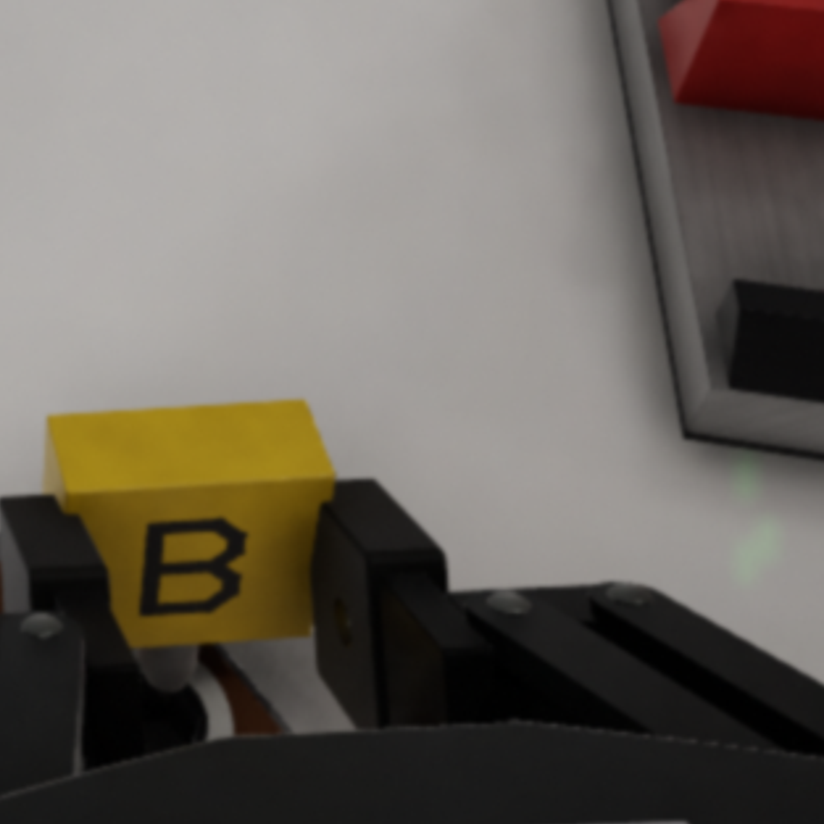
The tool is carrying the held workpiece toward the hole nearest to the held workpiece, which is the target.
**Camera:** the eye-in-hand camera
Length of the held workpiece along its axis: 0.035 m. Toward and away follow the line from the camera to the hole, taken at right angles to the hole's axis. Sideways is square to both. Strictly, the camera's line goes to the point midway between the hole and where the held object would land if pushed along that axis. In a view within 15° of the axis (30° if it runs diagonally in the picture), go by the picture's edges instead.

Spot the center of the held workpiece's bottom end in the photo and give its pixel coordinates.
(165, 673)

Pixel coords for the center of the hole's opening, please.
(164, 717)

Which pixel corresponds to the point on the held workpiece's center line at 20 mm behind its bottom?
(178, 546)

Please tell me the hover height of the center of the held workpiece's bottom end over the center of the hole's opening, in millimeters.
2.1

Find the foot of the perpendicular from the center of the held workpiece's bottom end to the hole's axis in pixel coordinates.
(165, 710)

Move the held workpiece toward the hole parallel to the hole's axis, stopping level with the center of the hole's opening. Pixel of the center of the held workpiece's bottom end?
(163, 680)

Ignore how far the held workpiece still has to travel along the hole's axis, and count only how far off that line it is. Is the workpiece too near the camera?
No

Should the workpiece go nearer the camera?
Yes

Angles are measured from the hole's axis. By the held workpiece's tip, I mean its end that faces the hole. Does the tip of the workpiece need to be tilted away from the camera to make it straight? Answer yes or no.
yes

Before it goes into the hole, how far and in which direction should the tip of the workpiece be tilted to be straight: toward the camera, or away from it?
16° away from the camera
